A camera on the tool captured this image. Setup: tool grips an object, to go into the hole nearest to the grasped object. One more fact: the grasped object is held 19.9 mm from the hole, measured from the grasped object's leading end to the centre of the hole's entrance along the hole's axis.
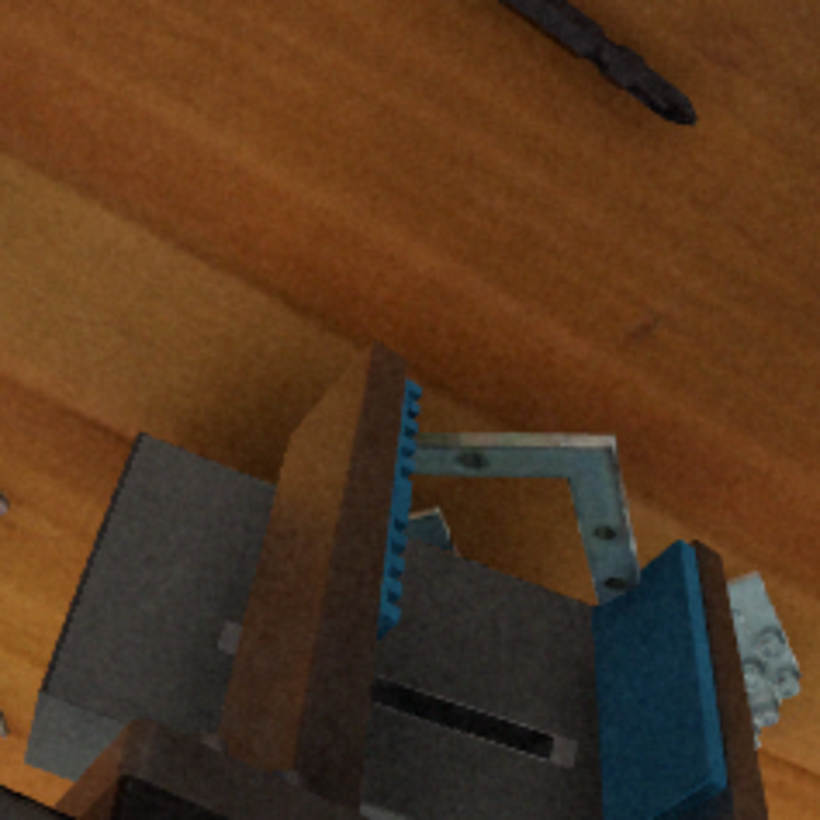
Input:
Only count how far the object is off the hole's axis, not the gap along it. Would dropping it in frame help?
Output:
Yes
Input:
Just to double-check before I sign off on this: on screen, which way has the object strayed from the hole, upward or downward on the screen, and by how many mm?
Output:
Upward, 21.0 mm
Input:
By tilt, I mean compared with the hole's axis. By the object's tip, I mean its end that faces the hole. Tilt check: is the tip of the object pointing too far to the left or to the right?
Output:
left
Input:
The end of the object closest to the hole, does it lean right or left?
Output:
It leans left.
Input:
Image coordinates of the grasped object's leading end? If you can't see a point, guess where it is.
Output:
(476, 538)
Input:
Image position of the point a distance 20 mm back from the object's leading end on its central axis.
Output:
(550, 486)
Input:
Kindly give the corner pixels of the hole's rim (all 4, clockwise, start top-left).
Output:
(251, 631), (554, 736), (550, 760), (243, 656)
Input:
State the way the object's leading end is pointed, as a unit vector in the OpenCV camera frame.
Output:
[-0.59, 0.44, 0.68]
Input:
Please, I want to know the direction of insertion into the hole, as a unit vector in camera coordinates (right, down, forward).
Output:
[-0.44, 0.47, 0.76]
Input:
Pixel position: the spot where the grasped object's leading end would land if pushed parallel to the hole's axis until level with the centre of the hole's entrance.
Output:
(432, 586)
